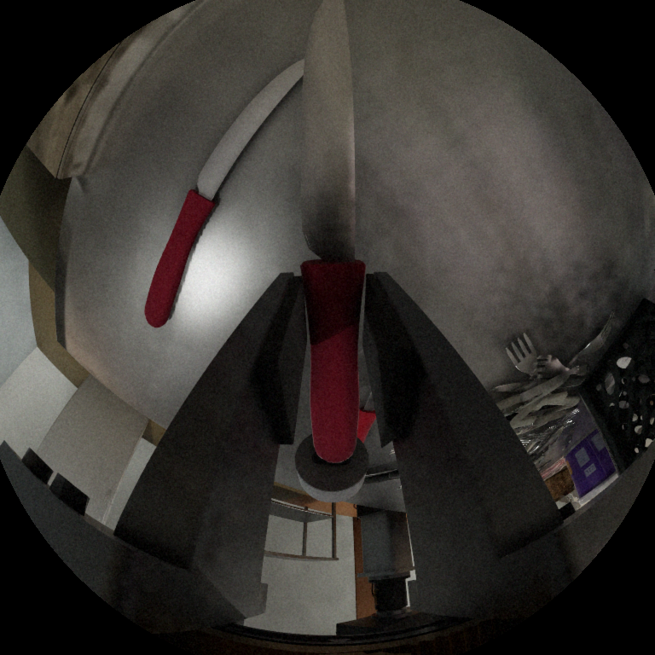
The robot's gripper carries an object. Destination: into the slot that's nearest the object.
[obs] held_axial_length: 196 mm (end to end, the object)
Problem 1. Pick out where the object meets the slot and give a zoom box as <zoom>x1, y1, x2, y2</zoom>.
<zoom>260, 370, 410, 520</zoom>
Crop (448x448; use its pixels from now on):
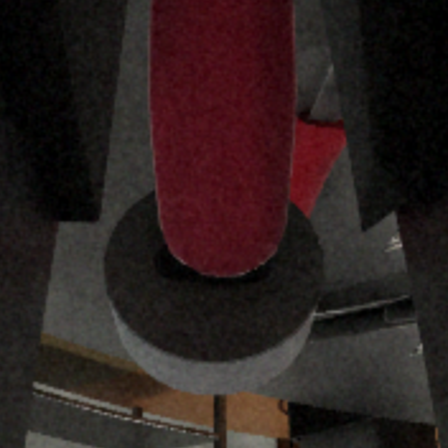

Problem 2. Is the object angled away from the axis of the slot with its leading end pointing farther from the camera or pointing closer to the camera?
Closer

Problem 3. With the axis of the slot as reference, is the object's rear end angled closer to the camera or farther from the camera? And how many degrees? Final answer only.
3.1 degrees farther

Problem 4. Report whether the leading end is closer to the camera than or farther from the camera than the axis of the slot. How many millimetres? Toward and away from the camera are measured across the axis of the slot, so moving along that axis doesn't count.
3 mm closer

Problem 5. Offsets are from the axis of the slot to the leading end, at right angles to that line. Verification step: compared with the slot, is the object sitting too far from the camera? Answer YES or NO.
NO

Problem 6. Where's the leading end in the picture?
(222, 265)

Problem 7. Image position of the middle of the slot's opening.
(214, 262)

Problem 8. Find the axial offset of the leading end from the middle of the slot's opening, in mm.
4

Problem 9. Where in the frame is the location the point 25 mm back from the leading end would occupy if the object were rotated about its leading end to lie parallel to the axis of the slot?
(224, 193)

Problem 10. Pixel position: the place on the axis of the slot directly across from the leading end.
(214, 252)

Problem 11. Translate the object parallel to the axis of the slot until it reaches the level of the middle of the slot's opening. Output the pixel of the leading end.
(222, 275)

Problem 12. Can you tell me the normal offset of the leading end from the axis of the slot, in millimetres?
3
